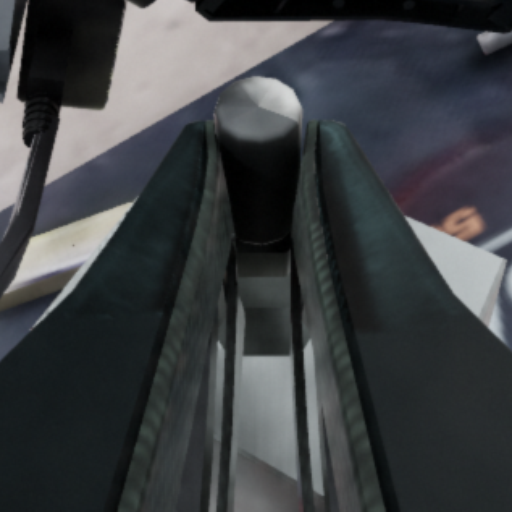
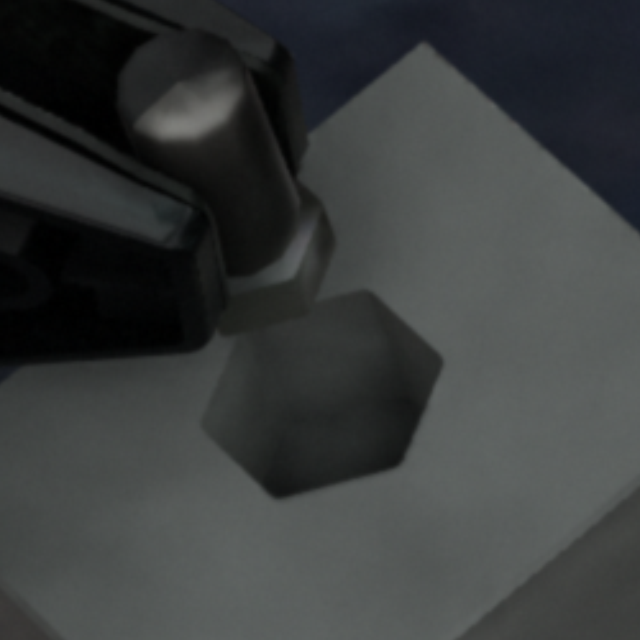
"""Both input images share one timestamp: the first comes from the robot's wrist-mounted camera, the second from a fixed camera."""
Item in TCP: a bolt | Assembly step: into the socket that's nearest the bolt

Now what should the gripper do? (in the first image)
It's lined up and straight, so push it straight in.
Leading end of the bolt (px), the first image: [259, 243]
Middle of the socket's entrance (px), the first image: [262, 300]
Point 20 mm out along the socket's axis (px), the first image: [259, 206]
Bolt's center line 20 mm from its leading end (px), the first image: [260, 131]
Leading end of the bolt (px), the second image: [257, 272]
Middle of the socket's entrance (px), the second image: [321, 393]
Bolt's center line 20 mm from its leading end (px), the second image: [189, 114]
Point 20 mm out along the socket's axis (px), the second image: [261, 237]
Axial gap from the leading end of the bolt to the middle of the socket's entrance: 0.0149 m
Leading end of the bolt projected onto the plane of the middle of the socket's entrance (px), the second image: [302, 387]
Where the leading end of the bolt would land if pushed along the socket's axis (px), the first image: [261, 311]
